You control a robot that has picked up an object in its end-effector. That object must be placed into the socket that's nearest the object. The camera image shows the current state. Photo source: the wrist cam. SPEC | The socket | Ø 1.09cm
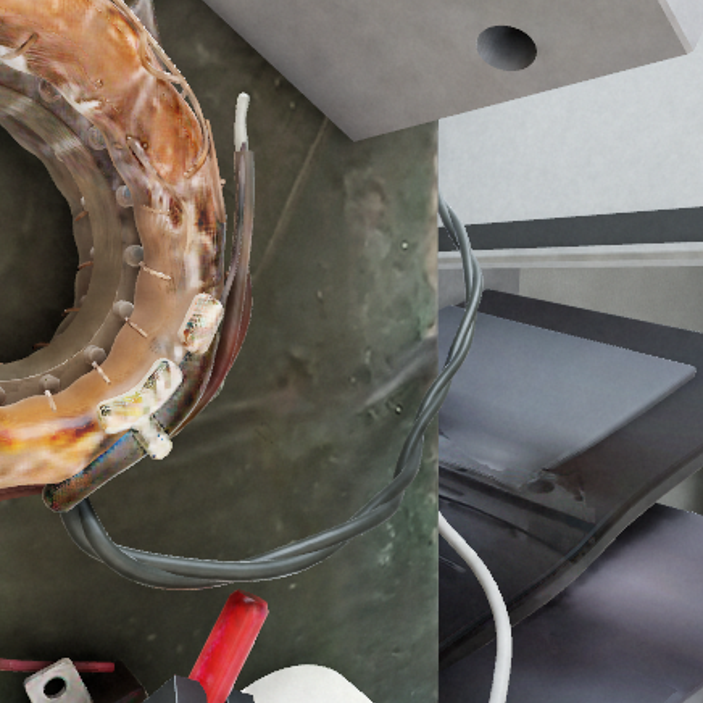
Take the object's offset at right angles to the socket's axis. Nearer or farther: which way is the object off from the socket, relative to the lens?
Farther
